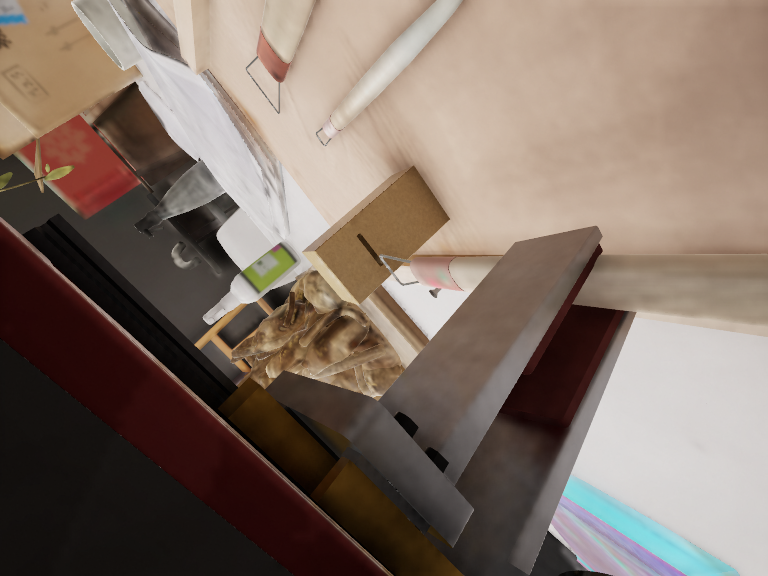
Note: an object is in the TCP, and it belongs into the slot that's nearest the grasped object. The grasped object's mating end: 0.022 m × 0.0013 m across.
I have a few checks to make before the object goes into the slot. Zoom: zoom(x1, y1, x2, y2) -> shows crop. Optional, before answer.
zoom(340, 180, 490, 330)
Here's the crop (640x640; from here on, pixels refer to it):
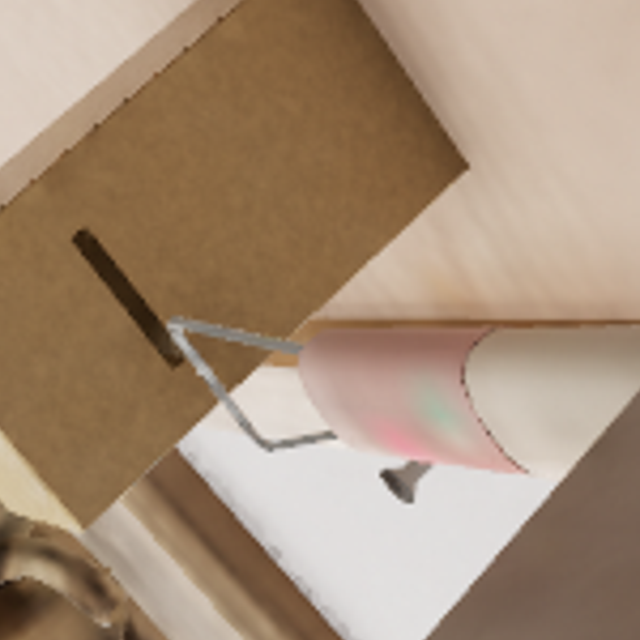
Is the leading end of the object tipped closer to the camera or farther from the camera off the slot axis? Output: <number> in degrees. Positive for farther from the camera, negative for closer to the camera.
-1
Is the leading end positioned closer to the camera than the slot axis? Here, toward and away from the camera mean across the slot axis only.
No
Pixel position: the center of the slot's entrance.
(130, 299)
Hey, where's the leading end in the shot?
(212, 384)
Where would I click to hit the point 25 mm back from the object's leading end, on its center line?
(305, 390)
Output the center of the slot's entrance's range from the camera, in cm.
23.4 cm
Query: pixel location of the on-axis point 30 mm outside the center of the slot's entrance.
(220, 295)
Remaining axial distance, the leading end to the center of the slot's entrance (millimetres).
22 mm
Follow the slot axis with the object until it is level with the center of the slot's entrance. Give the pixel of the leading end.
(147, 379)
